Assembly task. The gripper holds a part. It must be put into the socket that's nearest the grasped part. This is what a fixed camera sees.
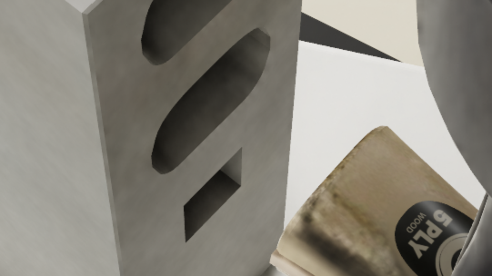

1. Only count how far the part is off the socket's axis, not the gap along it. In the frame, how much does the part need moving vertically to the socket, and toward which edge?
0.6 mm, toward the top edge
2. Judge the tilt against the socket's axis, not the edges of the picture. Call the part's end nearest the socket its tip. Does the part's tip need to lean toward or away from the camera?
It needs to lean away from the camera.
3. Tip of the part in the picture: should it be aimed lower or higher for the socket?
lower
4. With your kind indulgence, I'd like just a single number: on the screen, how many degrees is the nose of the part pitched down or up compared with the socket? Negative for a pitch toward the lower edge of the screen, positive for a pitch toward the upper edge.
+2°
